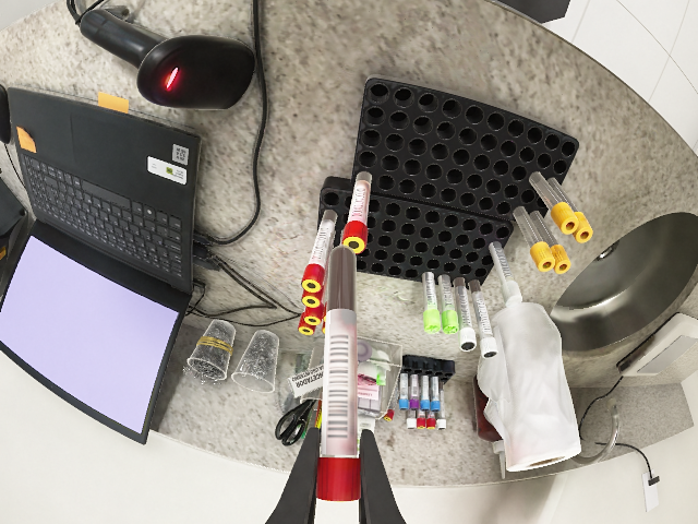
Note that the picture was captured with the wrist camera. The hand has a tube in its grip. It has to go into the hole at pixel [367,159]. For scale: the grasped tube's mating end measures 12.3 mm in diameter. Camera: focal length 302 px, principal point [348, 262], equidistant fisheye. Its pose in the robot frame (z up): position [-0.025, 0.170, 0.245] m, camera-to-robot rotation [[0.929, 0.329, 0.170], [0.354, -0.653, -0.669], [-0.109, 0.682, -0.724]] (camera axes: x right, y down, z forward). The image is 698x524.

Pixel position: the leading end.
[342, 247]
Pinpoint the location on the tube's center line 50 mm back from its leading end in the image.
[340, 349]
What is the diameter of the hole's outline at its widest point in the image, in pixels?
17 px
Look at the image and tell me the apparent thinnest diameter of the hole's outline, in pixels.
15 px
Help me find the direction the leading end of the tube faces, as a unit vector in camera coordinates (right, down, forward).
[0.01, -0.81, 0.59]
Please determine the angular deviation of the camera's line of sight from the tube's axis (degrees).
51 degrees
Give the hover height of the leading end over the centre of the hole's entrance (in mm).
114.3 mm
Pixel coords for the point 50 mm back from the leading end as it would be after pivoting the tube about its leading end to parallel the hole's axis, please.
[326, 338]
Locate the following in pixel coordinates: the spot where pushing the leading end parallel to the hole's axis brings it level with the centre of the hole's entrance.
[361, 153]
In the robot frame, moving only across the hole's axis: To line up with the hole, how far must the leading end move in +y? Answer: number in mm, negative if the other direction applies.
-2.7
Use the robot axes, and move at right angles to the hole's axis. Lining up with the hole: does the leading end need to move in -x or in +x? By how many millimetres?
+x, 6.6 mm
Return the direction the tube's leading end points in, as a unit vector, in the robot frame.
[-0.16, 0.13, -0.98]
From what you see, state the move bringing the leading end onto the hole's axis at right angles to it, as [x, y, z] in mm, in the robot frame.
[6.6, -2.7, 0.0]
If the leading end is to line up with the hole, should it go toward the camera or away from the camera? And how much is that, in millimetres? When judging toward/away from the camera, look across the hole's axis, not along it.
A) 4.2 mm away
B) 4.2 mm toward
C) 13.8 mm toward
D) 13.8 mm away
A
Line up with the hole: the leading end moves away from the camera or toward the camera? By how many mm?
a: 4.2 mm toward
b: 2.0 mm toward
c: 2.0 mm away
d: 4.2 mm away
d
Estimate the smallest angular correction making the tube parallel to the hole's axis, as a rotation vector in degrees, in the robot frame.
[-8, -9, 0]
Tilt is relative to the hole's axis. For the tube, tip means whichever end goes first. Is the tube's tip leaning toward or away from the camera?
It's leaning toward the camera.
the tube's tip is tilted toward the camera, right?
yes
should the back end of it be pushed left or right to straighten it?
left
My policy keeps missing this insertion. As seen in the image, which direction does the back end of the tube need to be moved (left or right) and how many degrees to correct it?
Left, 7 degrees
